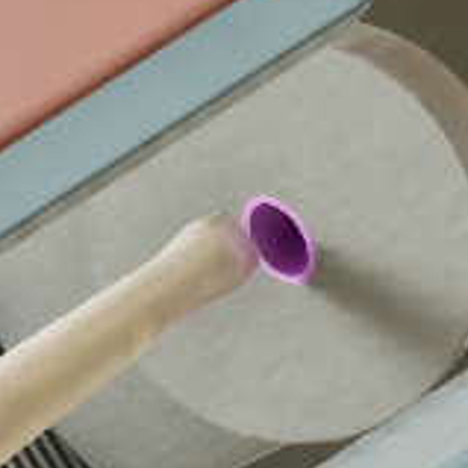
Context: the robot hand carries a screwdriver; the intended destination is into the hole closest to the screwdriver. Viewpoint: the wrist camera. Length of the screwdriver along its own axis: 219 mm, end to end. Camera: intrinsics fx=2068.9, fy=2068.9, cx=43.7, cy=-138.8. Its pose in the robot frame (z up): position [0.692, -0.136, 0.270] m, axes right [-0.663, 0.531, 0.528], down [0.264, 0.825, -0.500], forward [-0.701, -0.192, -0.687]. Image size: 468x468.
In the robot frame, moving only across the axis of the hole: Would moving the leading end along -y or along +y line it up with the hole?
+y
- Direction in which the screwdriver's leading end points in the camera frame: [0.29, 0.02, 0.96]
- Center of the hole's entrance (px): (278, 239)
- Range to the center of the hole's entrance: 25.0 cm
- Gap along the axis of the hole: 4 mm
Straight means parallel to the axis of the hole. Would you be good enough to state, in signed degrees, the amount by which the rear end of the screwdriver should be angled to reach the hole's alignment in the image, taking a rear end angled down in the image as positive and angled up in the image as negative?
+2°
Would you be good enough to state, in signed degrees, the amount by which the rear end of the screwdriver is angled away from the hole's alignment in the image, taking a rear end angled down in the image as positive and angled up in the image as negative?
-2°
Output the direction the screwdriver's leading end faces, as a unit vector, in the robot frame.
[-0.86, -0.01, -0.51]
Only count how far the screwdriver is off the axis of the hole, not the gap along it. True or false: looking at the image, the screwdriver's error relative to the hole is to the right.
False
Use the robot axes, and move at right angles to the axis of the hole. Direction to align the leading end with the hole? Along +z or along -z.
+z
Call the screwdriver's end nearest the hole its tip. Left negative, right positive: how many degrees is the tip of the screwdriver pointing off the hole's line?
-4°
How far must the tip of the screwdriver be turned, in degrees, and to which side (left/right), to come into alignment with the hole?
4 degrees, right
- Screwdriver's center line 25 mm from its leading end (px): (194, 273)
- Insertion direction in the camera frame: [0.36, -0.01, 0.93]
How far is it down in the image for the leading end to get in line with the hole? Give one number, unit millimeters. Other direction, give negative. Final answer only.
1
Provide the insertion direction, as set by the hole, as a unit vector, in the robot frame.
[-0.90, 0.00, -0.44]
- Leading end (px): (242, 236)
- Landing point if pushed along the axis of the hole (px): (251, 230)
